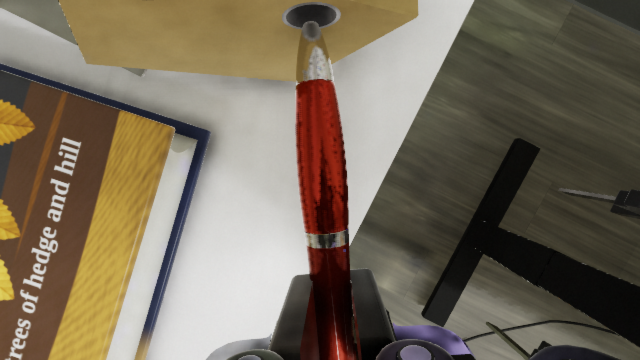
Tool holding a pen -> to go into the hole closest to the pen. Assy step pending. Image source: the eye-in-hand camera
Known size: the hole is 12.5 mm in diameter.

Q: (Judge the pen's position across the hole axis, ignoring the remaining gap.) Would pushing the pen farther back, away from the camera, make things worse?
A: Yes
